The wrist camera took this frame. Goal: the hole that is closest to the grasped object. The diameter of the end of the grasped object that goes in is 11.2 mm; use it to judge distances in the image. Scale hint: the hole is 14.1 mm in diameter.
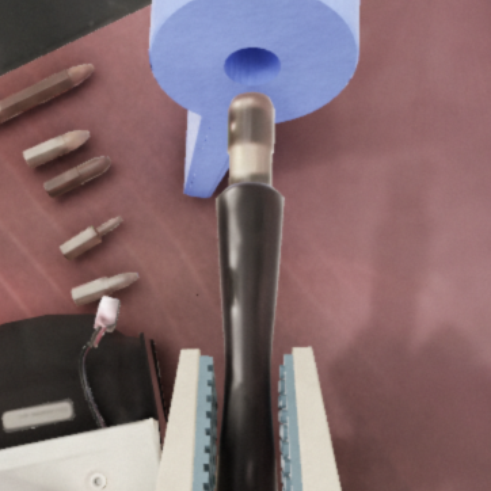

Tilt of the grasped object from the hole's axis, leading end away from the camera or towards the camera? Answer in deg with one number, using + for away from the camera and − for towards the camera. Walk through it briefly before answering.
If it were straight, the grasped object would be seen about 57° from end-on
It's seen about 65° from end-on
Its back end leans 65 - 57 = 8° away from the camera, so its leading end points towards the camera
Answer: -8
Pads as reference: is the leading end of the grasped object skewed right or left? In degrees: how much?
right, 2°
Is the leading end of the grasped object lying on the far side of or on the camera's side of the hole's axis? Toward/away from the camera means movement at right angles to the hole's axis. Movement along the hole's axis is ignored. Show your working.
Leading end at [251, 101], hole at [252, 67]
Gap along the axis ≈ 11.7 mm
Pushed straight in, it lands at [252, 56]
Its miss has a component of 10.9 px towards the camera
Scale that way ≈ 2.76 px/mm
Offset = 10.9 / 2.76 = 3.9 mm
Answer: camera's side
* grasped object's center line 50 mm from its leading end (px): [246, 310]
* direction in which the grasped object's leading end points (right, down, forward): [0.02, -1.00, -0.01]
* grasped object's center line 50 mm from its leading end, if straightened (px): [244, 304]
